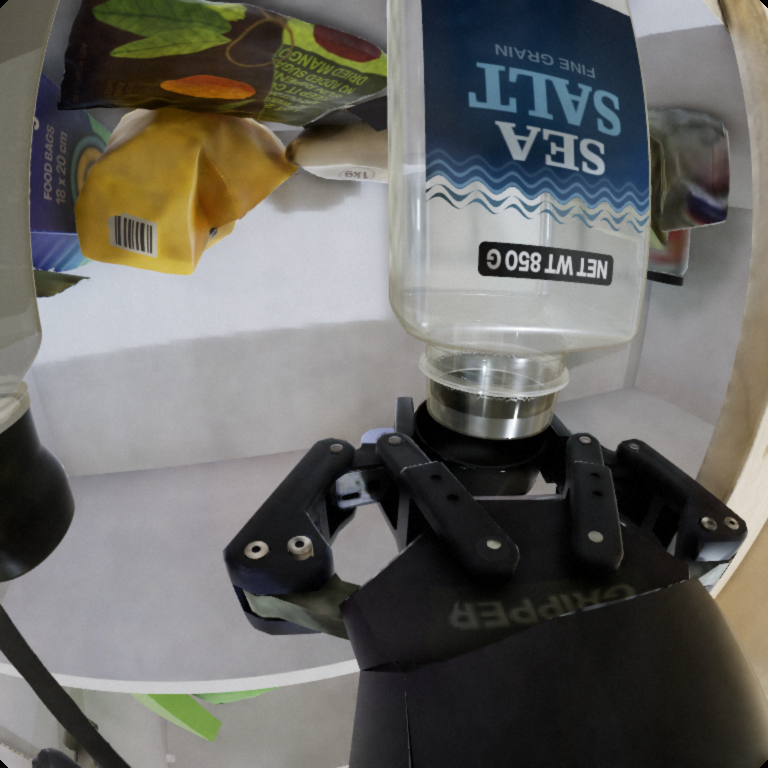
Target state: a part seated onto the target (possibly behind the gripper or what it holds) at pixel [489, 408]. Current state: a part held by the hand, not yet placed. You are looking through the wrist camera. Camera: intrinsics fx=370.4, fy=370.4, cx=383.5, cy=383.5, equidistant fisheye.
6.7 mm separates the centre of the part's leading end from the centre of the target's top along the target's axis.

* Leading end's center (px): (481, 422)
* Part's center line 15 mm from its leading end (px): (476, 452)
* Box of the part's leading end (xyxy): [412, 388, 548, 469]
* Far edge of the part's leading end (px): (486, 389)
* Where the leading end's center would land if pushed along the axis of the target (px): (483, 407)

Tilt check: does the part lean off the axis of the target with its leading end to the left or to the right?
Right

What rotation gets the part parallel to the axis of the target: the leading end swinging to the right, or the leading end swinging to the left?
Left

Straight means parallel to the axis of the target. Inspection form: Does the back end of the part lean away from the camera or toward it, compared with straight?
The back end leans 7° away from the camera.

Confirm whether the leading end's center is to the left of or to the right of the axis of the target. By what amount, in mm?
Left, 2 mm

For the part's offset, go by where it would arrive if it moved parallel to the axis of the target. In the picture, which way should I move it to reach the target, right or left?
right
